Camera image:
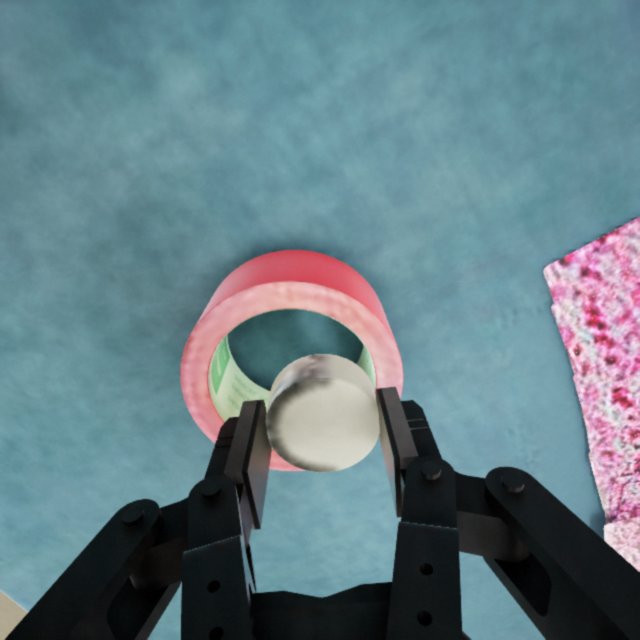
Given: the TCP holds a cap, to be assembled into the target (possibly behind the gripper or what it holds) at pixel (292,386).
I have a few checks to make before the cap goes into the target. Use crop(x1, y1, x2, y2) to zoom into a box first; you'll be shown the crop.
crop(170, 190, 550, 570)
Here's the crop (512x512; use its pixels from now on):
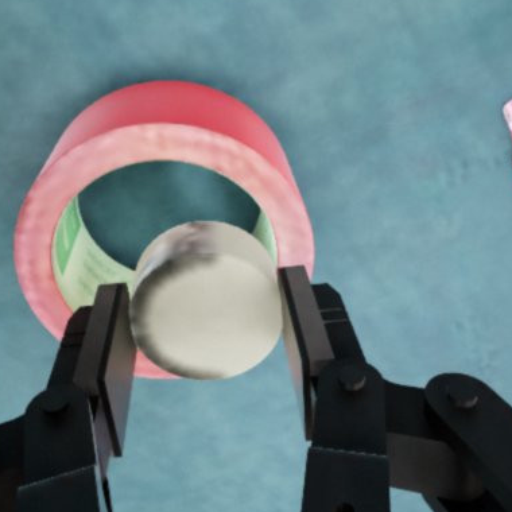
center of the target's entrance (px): (164, 264)
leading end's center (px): (205, 282)
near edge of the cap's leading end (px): (208, 219)
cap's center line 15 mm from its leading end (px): (206, 314)
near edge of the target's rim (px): (166, 159)
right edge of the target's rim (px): (278, 267)
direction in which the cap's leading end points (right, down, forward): [-0.01, -0.39, 0.92]
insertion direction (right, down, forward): [-0.01, -0.41, 0.91]
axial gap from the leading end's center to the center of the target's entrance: 24.8 mm
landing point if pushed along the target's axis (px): (203, 238)
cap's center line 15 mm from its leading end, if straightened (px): (206, 314)

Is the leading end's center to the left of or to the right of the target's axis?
right

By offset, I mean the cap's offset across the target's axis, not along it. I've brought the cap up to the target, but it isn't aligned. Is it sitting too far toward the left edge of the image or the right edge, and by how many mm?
The right edge, 12.6 mm

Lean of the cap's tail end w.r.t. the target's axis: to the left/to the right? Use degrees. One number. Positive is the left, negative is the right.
0

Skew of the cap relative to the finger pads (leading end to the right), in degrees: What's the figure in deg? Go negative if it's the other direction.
0

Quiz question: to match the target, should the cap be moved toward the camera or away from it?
Away from it

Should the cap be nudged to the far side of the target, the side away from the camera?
Yes
